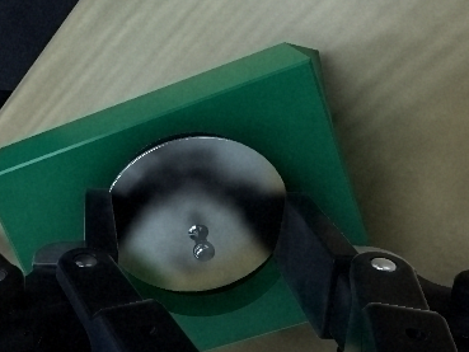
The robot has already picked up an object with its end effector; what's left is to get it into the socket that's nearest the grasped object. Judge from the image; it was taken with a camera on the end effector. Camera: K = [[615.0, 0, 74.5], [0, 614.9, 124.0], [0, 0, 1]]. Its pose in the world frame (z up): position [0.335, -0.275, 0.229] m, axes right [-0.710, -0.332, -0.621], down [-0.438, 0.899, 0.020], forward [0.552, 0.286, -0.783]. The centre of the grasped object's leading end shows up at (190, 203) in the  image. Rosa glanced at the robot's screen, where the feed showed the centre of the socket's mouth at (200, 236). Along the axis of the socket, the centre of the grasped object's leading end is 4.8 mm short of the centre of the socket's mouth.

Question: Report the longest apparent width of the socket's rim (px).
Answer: 185

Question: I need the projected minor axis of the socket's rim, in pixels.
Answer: 166

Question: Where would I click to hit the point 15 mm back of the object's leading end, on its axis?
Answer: (199, 235)

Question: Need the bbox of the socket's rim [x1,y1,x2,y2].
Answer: [109, 150, 294, 316]

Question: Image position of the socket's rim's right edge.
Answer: (292, 217)

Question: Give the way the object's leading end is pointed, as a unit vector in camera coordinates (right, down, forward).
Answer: [0.01, -0.44, 0.90]

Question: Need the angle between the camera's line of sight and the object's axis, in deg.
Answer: 35

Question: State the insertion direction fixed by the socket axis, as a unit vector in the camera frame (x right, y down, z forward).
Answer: [0.08, -0.27, 0.96]

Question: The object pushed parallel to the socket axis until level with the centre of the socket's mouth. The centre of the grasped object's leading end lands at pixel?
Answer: (188, 196)

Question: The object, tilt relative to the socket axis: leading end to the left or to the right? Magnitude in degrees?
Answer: 1° left

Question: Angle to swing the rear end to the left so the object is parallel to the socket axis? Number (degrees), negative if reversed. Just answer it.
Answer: 1

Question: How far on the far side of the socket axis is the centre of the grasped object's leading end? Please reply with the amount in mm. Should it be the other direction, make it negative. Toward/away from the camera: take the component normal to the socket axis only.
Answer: -13

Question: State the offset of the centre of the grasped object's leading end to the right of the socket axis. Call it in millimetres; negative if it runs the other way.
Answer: -1

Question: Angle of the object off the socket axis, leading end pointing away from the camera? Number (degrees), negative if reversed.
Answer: -11

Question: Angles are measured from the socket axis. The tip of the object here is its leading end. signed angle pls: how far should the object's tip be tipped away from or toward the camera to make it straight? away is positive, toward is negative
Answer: +11°

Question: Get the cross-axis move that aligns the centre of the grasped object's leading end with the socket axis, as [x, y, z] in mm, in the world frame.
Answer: [-6.5, 10.5, -4.7]

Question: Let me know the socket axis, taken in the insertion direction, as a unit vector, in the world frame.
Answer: [0.59, 0.00, -0.81]
